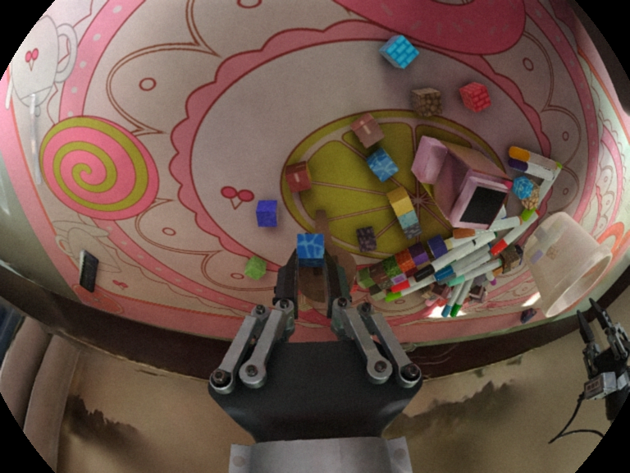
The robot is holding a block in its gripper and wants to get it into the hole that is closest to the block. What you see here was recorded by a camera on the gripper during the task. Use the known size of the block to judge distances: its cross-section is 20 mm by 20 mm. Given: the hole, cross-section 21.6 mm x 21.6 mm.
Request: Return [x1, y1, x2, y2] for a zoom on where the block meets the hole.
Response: [260, 220, 370, 330]
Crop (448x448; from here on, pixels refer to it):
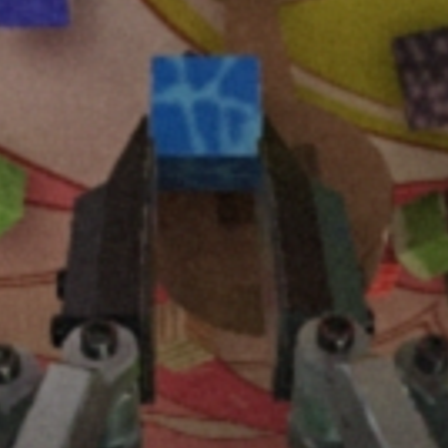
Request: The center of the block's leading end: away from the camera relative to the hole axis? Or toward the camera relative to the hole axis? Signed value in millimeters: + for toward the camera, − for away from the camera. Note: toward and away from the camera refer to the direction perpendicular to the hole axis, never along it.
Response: -1.1
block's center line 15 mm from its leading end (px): [205, 114]
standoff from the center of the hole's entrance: 9.6 mm
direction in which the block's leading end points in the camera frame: [-0.04, 0.43, 0.90]
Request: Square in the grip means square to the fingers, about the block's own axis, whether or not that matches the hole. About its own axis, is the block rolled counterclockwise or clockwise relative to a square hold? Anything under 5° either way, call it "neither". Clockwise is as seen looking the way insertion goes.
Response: neither
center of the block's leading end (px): [203, 144]
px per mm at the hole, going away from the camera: 3.7
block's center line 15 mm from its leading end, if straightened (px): [204, 89]
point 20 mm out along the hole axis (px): [274, 114]
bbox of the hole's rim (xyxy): [213, 143, 326, 226]
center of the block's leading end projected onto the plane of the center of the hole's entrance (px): [203, 176]
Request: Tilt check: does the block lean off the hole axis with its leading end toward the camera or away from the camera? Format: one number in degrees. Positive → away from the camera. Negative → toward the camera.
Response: 21
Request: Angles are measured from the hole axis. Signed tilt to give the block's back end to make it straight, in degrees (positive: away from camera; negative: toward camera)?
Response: +21°
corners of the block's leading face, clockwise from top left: [153, 97], [252, 98], [255, 192], [152, 192]
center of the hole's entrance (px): [268, 183]
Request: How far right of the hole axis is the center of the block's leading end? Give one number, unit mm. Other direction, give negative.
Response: -13.4
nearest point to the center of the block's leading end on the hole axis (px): [271, 151]
